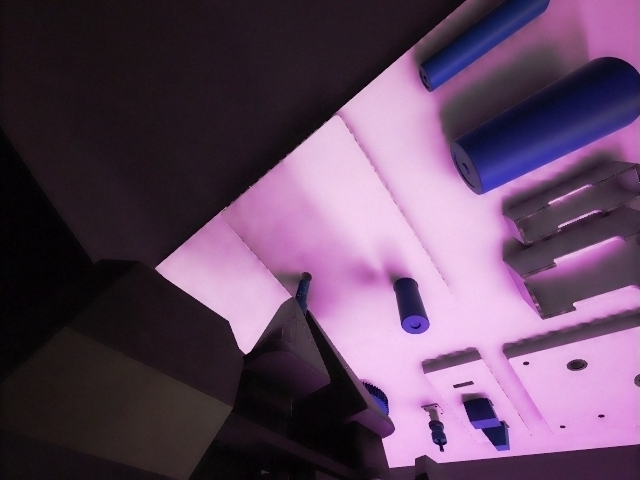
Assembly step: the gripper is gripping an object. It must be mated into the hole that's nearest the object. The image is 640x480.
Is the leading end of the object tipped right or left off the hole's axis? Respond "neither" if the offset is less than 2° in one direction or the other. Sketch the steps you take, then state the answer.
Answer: Leading end at [304, 282]
10 mm back along its center line: [301, 293]
If it were straight, that would be at [301, 290]
The difference has a component of 1.3 px right
At about 1.37 px/mm, that's 1.3 / 1.37 = 0.9 mm
Its rear end leans asin(0.9 / 10) = 5° that way, so its leading end points left
So: Left
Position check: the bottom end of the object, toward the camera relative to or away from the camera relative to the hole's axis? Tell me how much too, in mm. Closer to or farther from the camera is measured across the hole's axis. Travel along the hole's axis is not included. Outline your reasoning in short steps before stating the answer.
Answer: Leading end at [304, 282], hole at [306, 277]
Gap along the axis ≈ 2.5 mm
Pushed straight in, it lands at [305, 280]
Its miss has a component of 3.5 px away from the camera
Scale that way ≈ 1.03 px/mm
Offset = 3.5 / 1.03 = 3.4 mm
So: Away, 3.4 mm
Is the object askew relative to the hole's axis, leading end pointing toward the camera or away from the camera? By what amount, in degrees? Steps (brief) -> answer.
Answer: If it were straight, the object would be seen about 39° from end-on
It's seen about 51° from end-on
Its rear end leans 51 - 39 = 12° away from the camera, so its leading end points toward the camera
So: Toward, 12°
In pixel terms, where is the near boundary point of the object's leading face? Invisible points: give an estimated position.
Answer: [306, 279]
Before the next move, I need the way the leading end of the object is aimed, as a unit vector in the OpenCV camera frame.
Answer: [0.15, -0.62, 0.77]
